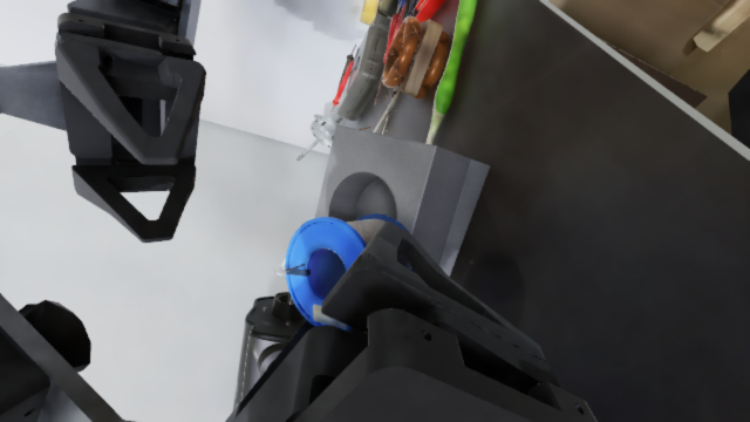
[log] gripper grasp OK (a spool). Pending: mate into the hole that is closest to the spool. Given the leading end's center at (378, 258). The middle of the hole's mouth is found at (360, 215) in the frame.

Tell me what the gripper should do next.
Tilt the spool's back end 5 degrees toward the top of the picture and 3 degrees further from the camera, pivoting on its leading end. Shift the spool 24 mm toward the top of the picture and 13 mm further from the camera. Then slide it straight in.

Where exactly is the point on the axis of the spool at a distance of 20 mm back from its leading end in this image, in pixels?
(355, 265)

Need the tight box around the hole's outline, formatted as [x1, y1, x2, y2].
[328, 171, 397, 260]

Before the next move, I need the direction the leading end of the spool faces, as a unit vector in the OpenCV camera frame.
[0.55, -0.05, 0.83]

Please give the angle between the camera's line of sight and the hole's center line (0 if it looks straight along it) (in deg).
39

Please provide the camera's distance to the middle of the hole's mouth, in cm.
19.1 cm

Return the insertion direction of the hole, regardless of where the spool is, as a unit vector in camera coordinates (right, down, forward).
[0.60, 0.02, 0.80]

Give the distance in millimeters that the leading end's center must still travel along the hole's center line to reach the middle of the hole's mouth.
3 mm

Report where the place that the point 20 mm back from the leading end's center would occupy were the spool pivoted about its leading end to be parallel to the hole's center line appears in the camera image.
(353, 262)

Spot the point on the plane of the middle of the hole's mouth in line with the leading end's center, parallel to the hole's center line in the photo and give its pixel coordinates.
(381, 258)
